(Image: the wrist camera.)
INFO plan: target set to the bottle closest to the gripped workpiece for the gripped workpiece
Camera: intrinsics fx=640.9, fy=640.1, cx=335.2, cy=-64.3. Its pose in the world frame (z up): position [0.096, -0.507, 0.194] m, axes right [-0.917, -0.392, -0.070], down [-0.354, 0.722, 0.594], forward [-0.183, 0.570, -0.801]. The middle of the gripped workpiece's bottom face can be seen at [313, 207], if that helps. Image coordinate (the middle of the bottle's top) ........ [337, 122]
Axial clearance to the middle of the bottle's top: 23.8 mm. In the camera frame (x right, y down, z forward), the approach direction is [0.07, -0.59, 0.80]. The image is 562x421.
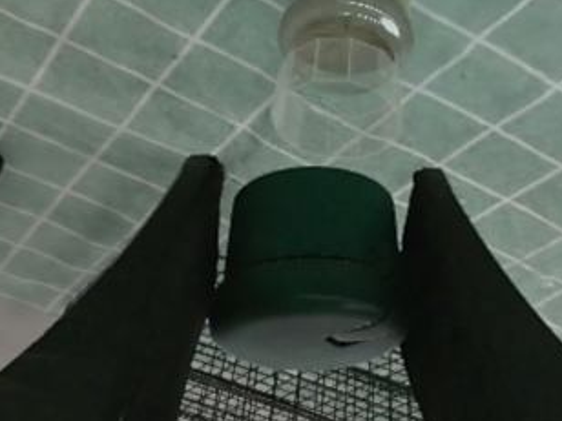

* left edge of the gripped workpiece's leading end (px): [232, 206]
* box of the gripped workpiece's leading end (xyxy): [232, 165, 394, 243]
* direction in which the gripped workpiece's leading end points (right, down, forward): [-0.01, -0.65, 0.76]
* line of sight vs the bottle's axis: 53°
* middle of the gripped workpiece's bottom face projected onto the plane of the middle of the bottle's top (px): [323, 113]
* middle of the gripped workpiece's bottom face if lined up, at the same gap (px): [329, 217]

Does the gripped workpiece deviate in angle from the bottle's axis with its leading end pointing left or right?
left

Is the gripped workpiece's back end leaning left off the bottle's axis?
no

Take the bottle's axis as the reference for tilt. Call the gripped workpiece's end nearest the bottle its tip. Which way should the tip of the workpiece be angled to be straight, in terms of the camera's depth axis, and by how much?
Away from the camera, 4°

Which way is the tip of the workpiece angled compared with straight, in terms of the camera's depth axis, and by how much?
Toward the camera, 4°

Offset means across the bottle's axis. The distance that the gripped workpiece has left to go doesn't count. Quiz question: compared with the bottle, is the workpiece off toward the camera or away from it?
Toward it

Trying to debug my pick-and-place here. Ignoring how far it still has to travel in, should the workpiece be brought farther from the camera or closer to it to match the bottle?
Farther

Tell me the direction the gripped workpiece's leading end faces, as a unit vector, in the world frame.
[0.10, -0.03, -0.99]

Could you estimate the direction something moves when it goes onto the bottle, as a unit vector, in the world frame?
[0.00, 0.00, -1.00]

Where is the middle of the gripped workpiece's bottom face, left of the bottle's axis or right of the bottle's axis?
left

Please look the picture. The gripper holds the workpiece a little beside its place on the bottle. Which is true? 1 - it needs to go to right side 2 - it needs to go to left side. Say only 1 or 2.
1

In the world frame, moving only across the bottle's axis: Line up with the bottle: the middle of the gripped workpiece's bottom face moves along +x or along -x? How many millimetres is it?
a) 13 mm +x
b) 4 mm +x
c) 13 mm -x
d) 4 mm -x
d

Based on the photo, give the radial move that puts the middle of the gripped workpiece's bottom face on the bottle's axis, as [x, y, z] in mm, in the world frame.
[-4.1, 1.6, 0.0]
